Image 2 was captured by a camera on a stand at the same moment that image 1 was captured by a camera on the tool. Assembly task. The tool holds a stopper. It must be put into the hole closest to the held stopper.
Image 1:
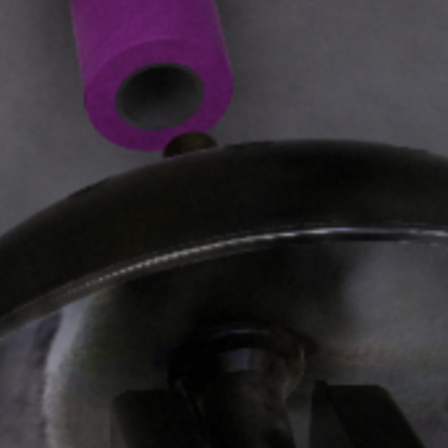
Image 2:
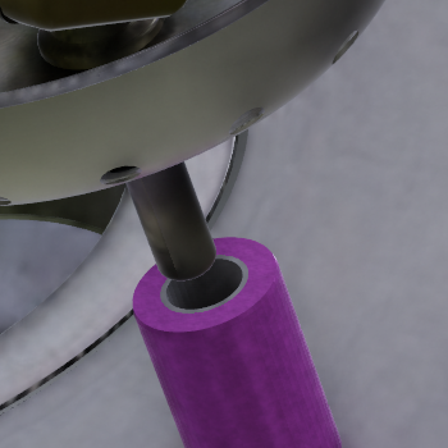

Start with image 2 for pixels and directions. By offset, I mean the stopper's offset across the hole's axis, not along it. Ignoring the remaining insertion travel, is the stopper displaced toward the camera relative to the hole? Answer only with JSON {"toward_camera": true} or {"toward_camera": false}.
{"toward_camera": true}

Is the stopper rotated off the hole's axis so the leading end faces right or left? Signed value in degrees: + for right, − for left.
0.0
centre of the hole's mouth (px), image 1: [159, 96]
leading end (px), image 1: [189, 148]
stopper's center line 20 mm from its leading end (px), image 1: [215, 276]
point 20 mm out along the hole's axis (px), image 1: [183, 220]
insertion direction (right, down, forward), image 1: [-0.03, -0.78, 0.63]
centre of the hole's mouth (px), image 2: [204, 284]
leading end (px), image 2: [190, 267]
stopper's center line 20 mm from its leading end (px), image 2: [137, 123]
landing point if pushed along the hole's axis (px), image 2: [204, 306]
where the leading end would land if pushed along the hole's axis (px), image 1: [182, 115]

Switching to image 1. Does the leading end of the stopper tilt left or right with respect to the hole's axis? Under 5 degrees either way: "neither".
neither
